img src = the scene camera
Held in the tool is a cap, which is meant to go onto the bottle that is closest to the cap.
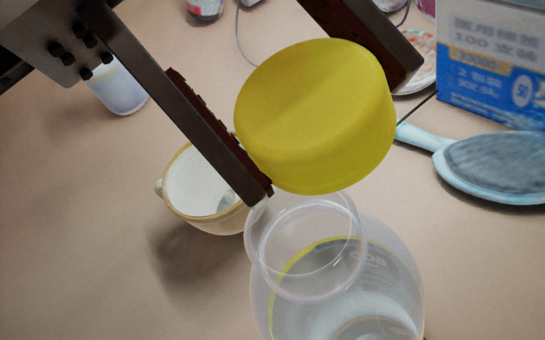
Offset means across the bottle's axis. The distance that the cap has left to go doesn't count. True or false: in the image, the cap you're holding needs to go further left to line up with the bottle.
True
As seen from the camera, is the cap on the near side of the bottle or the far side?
far
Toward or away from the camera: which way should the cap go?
Toward the camera
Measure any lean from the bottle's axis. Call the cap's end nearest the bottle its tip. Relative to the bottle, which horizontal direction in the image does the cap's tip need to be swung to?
Left
